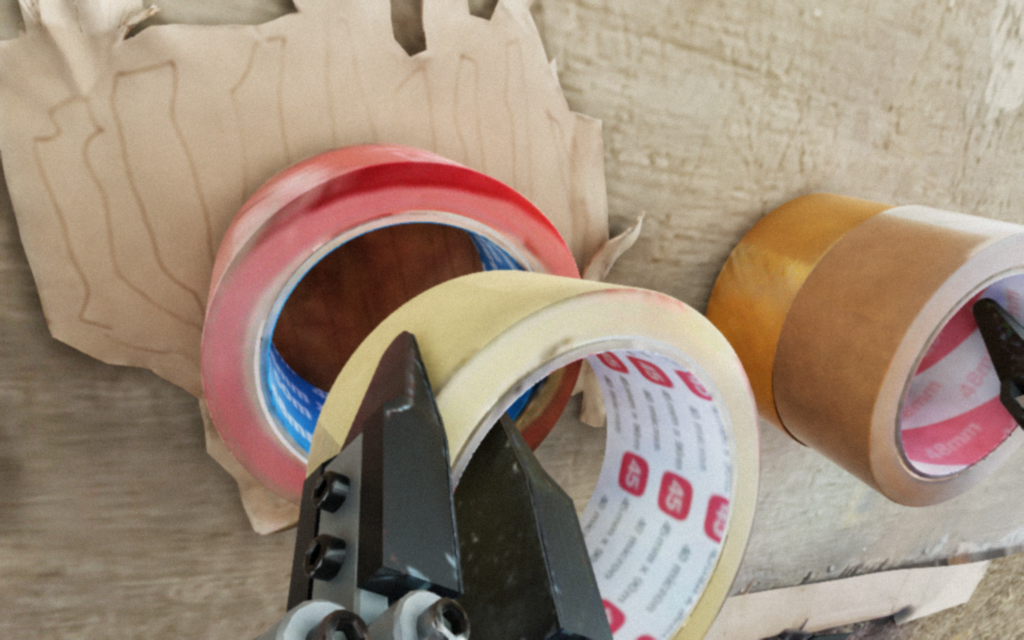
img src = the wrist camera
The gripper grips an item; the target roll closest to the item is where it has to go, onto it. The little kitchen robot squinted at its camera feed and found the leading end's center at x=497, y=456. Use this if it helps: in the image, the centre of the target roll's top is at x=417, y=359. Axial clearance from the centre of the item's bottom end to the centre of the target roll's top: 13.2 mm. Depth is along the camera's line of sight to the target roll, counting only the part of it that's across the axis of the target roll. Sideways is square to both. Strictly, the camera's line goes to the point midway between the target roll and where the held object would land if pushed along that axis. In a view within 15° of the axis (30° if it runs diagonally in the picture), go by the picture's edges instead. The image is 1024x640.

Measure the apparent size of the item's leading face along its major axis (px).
386 px

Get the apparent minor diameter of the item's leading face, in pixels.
309 px

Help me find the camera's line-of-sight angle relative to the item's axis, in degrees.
36.0°

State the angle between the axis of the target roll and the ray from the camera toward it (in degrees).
27.8°

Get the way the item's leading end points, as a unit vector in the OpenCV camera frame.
[-0.51, -0.14, 0.85]

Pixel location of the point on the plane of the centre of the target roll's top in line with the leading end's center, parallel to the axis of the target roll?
x=480, y=431

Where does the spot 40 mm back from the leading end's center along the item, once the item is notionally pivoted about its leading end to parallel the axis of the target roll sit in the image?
x=563, y=556

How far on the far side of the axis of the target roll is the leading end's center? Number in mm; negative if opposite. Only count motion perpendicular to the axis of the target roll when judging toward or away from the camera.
31

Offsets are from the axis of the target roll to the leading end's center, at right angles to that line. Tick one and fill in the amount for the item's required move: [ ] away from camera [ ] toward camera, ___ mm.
Toward camera, 31 mm

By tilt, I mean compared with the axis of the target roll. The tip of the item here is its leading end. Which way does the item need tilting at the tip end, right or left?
Right

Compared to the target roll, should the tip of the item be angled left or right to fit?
Right.

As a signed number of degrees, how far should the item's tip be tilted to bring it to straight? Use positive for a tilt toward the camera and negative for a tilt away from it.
+5.4°
